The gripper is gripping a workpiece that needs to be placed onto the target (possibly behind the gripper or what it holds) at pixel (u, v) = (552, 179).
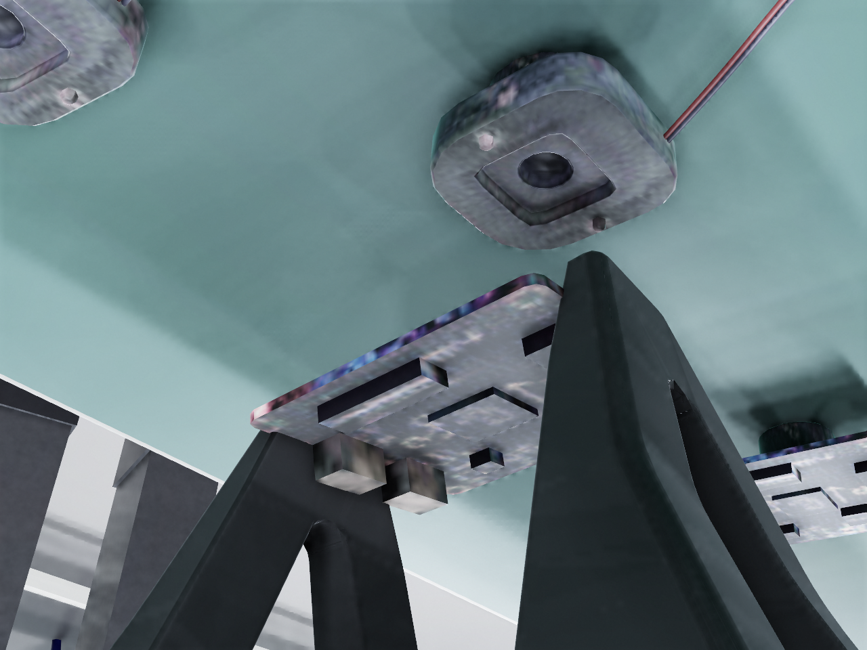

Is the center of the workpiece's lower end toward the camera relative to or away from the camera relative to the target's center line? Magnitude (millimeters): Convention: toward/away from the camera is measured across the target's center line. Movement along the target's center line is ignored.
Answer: 10.3 mm away
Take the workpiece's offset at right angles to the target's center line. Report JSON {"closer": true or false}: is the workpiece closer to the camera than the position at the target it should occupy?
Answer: {"closer": false}
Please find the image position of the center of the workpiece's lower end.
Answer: (484, 395)
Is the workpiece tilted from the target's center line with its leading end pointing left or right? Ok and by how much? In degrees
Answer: 10° left
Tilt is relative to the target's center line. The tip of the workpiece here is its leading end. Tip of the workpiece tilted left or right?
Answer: Left
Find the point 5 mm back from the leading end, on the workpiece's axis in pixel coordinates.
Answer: (490, 435)
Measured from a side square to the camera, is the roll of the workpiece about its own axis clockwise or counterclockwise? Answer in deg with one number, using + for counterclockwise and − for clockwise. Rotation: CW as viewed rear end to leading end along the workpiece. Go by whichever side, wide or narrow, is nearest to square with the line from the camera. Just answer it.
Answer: 31
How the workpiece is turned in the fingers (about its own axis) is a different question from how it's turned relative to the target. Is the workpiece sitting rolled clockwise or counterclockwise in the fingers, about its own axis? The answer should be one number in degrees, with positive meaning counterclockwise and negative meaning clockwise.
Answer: 1
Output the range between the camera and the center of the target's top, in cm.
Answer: 11.6 cm
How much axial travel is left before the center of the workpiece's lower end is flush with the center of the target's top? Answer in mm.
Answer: 23.5 mm
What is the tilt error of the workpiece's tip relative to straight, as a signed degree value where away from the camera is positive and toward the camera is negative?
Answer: -3°
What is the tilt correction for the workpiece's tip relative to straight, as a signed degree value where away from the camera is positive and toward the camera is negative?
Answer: +3°
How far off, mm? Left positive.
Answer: 7.3 mm
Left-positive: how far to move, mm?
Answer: -7.3 mm
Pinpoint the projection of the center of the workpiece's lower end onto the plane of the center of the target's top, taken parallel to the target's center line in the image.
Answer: (490, 232)
